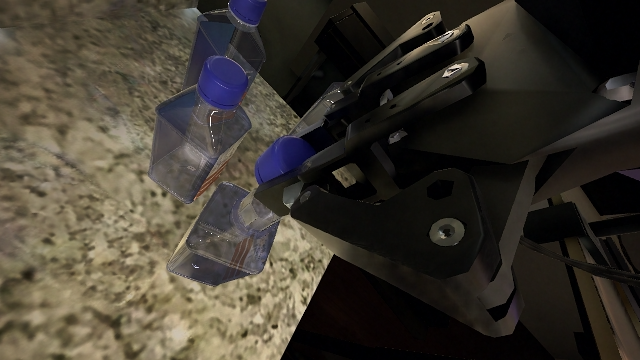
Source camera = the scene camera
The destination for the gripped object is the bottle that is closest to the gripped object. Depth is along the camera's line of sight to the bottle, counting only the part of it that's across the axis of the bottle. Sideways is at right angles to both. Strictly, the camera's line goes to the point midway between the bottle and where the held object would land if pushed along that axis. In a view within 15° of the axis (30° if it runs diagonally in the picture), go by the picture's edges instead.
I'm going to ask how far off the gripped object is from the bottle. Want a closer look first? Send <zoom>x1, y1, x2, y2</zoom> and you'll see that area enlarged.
<zoom>170, 120, 320, 270</zoom>
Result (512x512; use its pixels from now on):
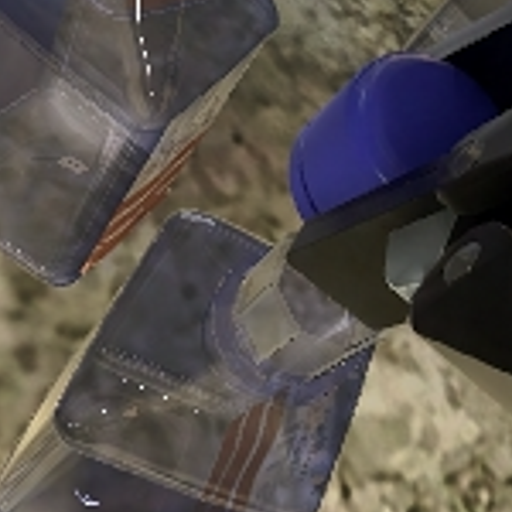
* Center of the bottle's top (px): (340, 285)
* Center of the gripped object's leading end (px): (374, 187)
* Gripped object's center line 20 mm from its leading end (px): (435, 136)
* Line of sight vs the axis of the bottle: 32°
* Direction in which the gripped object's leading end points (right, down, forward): [-0.61, 0.39, 0.69]
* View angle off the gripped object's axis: 39°
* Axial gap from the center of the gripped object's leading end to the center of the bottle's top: 14.1 mm
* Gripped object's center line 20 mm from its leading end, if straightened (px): (431, 135)
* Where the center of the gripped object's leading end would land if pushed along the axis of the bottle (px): (339, 218)
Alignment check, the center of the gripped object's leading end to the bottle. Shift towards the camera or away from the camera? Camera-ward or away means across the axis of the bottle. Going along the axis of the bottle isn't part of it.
Towards
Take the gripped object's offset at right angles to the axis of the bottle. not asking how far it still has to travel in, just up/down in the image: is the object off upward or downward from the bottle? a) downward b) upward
b
